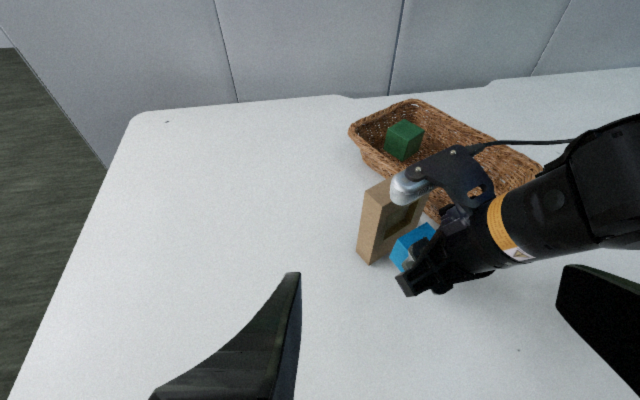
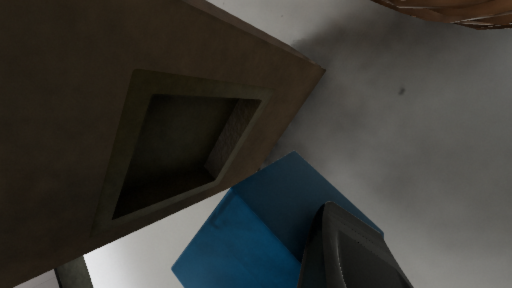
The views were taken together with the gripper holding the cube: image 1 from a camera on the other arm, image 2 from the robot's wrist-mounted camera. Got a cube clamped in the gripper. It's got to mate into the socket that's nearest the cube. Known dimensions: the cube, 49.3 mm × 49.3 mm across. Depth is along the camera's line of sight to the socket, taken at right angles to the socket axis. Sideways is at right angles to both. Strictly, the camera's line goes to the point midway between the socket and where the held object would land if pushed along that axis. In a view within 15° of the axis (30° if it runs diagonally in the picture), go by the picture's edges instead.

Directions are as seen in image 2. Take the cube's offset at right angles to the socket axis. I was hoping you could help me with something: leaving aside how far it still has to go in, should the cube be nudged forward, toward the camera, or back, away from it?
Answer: forward
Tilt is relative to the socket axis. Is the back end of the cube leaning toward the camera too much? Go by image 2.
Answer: No
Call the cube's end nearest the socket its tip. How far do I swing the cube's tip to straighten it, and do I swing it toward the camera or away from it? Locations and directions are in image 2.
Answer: 5.3°, away from the camera
